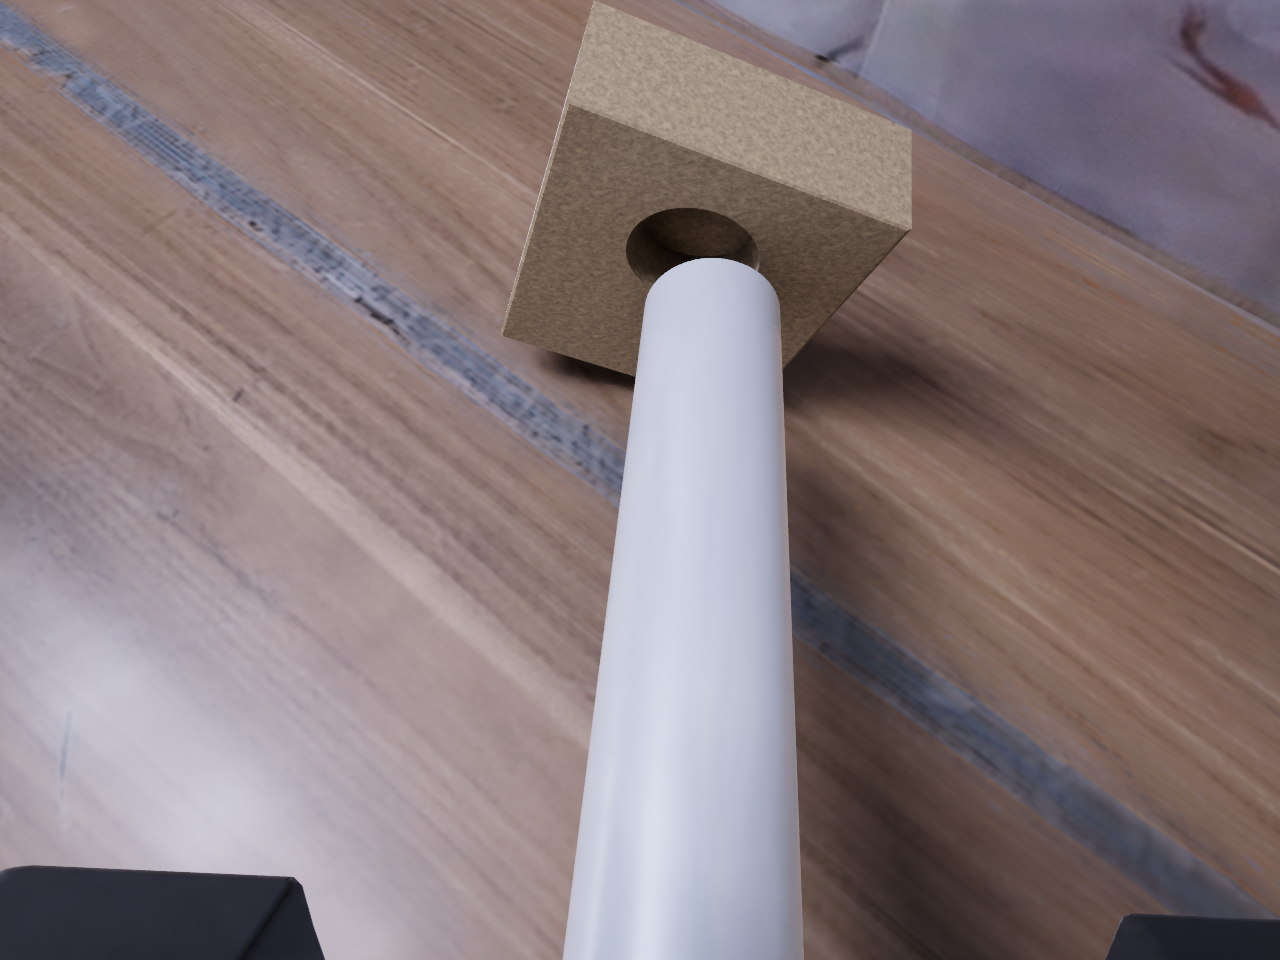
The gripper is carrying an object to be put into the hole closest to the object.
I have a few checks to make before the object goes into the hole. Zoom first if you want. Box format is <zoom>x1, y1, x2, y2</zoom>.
<zoom>310, 80, 1100, 870</zoom>
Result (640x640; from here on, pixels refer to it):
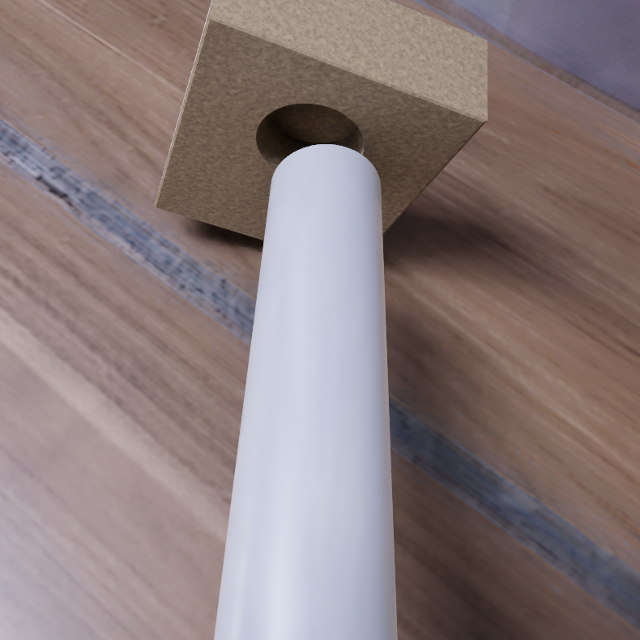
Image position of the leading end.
[325, 187]
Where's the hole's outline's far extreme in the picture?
[305, 179]
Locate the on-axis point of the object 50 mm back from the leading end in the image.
[321, 284]
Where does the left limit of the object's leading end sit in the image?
[271, 181]
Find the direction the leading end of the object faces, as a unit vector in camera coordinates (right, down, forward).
[0.08, -0.78, 0.62]
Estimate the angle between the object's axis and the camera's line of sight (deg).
39 degrees
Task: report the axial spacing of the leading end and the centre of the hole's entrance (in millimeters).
21.1 mm
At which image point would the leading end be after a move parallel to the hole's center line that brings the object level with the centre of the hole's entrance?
[331, 144]
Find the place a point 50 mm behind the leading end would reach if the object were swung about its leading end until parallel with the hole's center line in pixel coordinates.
[309, 301]
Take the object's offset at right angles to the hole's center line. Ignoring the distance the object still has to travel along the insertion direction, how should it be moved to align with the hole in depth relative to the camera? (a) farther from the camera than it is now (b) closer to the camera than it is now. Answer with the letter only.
a
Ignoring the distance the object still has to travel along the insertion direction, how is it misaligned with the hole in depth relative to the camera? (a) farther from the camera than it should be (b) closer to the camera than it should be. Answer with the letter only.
b
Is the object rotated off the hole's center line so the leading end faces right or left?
Left
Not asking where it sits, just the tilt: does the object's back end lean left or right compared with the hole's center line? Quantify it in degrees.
Right, 3 degrees
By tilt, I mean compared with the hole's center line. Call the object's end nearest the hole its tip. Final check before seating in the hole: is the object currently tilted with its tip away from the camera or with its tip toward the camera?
It is tilted with its tip 12° away from the camera.
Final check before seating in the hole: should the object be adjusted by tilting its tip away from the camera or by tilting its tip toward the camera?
It should be adjusted by tilting its tip 12° toward the camera.
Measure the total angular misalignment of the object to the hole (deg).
13 degrees
